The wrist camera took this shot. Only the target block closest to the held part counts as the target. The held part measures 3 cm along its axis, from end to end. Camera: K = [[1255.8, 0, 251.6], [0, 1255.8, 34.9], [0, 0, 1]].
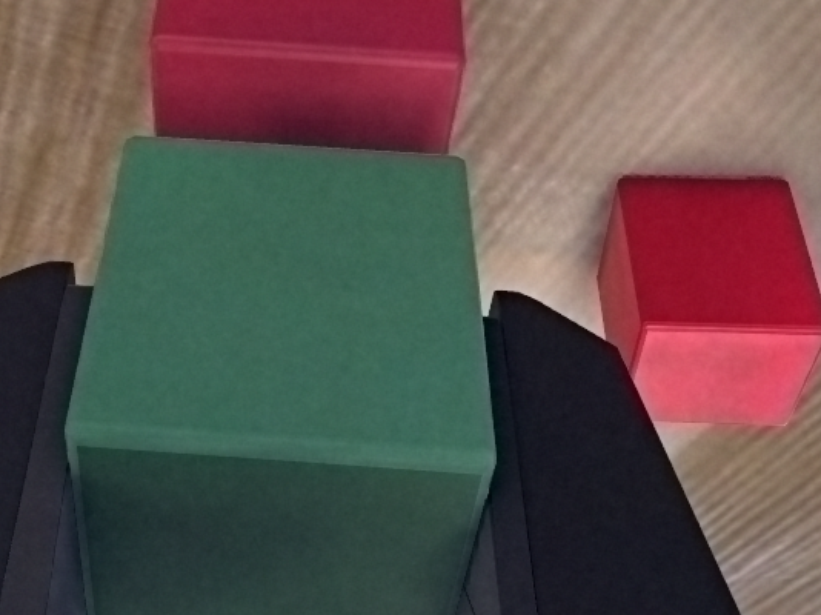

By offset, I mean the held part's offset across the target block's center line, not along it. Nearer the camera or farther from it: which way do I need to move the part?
Nearer the camera.

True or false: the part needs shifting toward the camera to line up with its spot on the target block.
True

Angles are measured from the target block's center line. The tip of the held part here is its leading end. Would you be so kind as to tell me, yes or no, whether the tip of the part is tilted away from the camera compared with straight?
Yes
